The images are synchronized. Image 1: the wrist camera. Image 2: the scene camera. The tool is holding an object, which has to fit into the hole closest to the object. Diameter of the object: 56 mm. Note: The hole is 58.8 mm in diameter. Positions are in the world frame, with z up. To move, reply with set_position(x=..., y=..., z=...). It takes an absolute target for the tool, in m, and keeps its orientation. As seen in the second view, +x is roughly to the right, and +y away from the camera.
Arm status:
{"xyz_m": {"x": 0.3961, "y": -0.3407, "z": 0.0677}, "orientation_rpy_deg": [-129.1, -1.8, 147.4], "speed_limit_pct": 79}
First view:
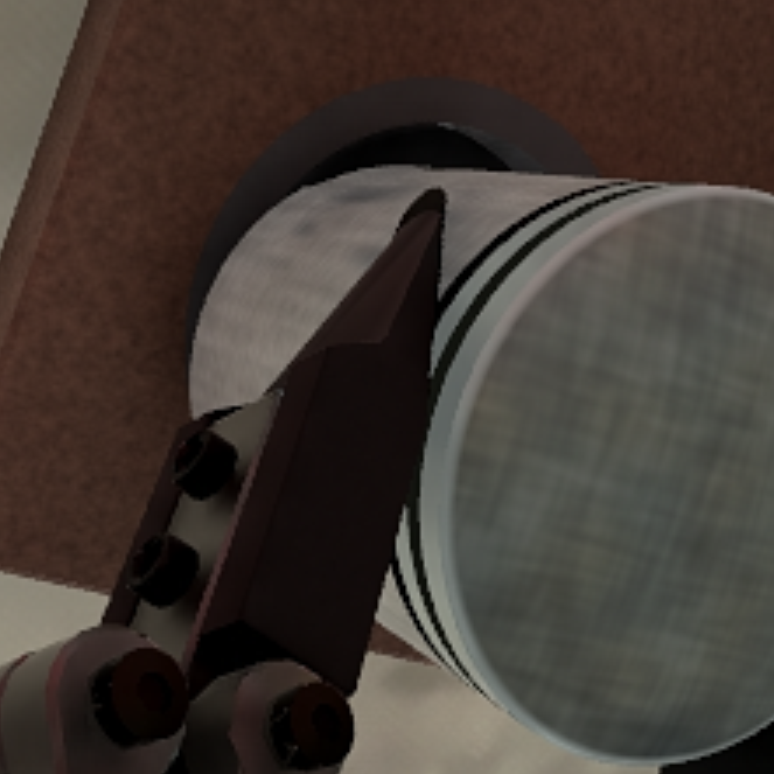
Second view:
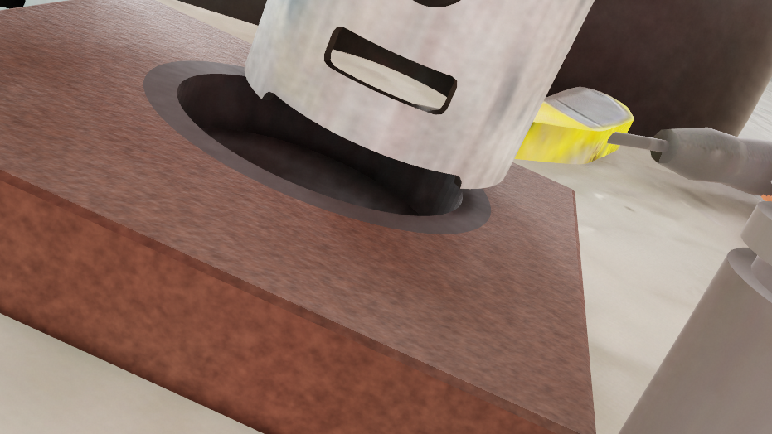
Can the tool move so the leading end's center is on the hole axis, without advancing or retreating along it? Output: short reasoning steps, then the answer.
Now at {"x": 0.3961, "y": -0.3407, "z": 0.0677}
Move by {"x": -0.0087, "y": -0.0049, "z": 0.0000}
x: 0.3961 - 0.0087 = 0.3874
y: -0.3407 - 0.0049 = -0.3456
z: 0.0677 + 0.0000 = 0.0677
So: set_position(x=0.3874, y=-0.3456, z=0.0677)
